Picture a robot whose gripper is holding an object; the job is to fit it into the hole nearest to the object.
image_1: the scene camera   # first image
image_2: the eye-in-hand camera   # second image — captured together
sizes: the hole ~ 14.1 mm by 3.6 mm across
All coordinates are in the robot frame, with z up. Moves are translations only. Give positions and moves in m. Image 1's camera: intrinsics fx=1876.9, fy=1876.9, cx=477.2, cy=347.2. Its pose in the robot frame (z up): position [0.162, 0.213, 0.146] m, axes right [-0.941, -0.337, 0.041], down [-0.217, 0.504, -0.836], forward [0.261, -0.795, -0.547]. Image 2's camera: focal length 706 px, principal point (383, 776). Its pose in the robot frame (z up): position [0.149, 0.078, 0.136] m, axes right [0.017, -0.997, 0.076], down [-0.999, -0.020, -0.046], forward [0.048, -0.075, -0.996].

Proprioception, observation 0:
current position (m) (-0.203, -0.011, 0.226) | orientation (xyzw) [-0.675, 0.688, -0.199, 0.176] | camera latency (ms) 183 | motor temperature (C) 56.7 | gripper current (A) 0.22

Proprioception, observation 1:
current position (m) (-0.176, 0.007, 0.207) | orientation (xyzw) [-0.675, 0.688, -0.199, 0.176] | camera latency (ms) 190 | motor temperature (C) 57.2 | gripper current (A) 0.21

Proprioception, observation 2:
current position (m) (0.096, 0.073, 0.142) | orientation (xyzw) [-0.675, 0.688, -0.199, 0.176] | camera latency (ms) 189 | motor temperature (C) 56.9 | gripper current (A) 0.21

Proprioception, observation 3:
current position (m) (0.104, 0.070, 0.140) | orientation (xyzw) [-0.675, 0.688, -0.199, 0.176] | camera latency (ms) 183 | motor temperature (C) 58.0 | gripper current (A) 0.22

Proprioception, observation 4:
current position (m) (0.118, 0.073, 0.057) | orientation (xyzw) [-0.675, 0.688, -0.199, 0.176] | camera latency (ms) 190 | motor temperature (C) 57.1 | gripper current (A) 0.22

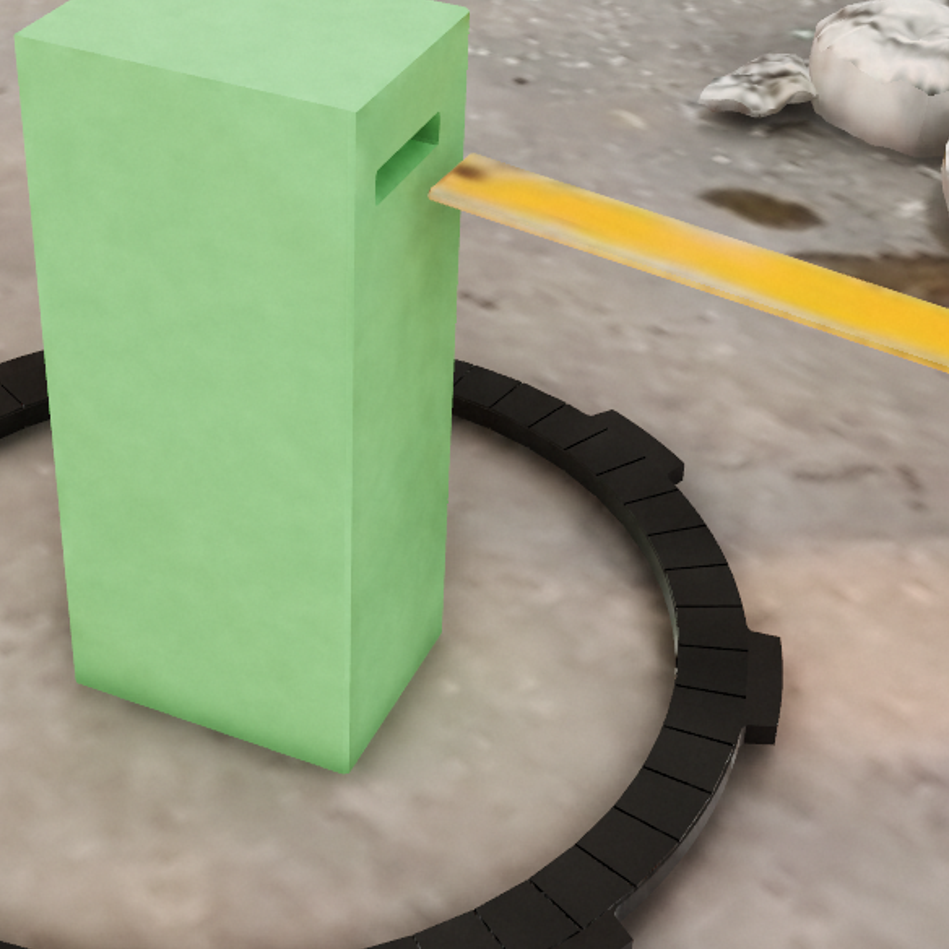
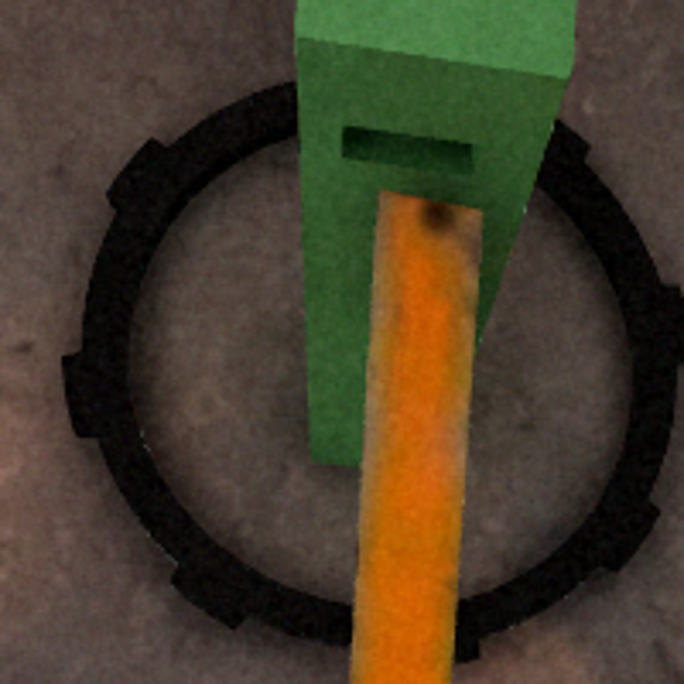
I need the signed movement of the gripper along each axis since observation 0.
(0.321, 0.084, -0.169)
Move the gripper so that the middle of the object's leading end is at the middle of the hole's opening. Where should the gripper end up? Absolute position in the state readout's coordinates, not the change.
(0.121, 0.076, 0.059)
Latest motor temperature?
57.1 C
